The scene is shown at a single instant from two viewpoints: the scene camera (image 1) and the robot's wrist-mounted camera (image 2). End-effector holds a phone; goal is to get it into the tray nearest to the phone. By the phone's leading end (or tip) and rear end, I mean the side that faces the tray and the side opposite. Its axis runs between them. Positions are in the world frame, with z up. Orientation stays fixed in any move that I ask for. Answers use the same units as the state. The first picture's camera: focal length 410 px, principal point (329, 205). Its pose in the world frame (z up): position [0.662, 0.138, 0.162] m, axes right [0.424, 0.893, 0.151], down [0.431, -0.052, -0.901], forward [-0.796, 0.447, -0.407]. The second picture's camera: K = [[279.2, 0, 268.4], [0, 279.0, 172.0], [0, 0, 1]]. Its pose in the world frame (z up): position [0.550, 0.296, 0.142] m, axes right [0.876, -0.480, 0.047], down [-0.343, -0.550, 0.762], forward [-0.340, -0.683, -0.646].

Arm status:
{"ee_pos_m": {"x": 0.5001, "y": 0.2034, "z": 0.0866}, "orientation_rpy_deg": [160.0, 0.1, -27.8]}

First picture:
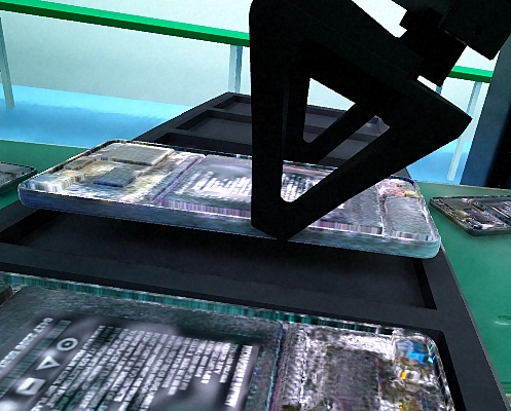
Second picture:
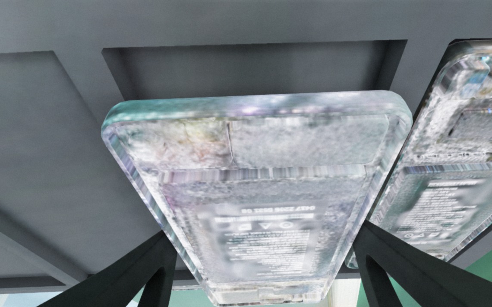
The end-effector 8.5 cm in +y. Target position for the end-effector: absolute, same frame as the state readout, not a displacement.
{"x": 0.5001, "y": 0.2884, "z": 0.0866}
